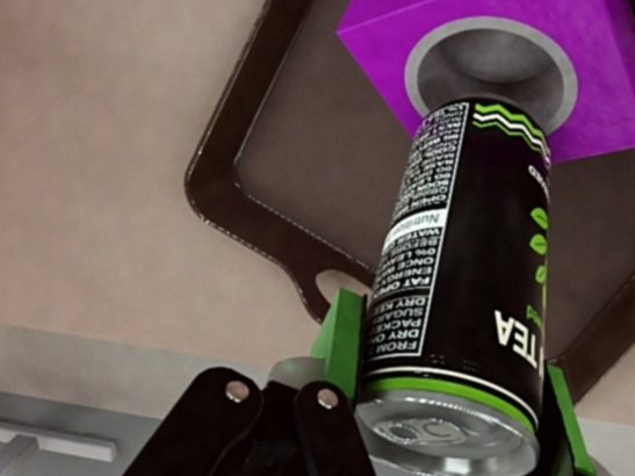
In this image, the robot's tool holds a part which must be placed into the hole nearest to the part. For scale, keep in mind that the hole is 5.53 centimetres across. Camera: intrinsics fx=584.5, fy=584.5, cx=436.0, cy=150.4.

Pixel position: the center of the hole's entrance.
[489, 89]

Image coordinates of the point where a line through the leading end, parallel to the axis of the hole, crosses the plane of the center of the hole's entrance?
[484, 127]

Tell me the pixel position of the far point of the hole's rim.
[480, 138]

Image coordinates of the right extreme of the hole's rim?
[562, 100]

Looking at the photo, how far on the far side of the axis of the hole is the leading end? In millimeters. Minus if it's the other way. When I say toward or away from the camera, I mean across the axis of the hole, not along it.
21.0

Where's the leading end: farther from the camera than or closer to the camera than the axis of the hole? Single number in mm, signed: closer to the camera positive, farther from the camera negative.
-21.0

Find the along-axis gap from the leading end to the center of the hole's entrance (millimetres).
3.5 mm

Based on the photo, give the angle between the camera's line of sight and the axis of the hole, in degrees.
42°

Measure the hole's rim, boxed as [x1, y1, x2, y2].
[417, 28, 564, 139]

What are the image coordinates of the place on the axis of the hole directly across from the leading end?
[487, 95]

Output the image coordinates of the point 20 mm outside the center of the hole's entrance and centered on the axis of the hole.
[482, 126]

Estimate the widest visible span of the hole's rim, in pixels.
148 px

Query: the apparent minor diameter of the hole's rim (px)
110 px

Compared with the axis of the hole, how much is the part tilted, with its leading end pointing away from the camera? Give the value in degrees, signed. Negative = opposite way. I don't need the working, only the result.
4

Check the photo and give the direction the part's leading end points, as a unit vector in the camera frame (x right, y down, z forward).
[0.16, -0.69, 0.71]

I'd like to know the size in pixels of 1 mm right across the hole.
2.7
